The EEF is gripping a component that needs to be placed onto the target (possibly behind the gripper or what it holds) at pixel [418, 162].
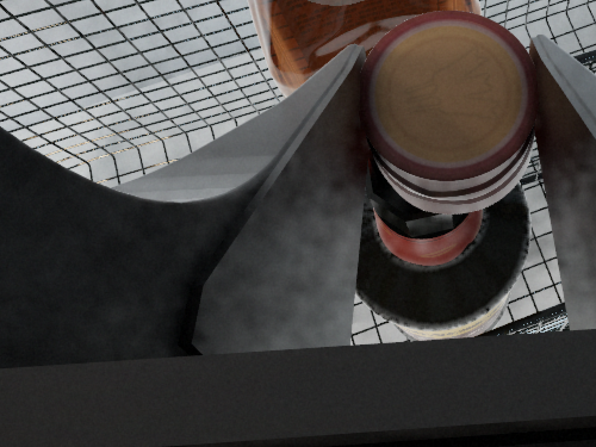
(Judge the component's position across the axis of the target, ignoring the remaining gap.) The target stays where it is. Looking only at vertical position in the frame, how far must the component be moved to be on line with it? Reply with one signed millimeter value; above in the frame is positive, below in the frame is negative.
+1.6 mm
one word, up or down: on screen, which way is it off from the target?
down
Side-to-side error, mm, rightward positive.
8.6 mm
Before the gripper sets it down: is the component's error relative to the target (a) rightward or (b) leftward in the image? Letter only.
a
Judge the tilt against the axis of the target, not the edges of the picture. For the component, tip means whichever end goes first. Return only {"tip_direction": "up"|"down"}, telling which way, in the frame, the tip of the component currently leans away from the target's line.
{"tip_direction": "down"}
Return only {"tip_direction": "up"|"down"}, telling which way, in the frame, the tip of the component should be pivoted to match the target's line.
{"tip_direction": "up"}
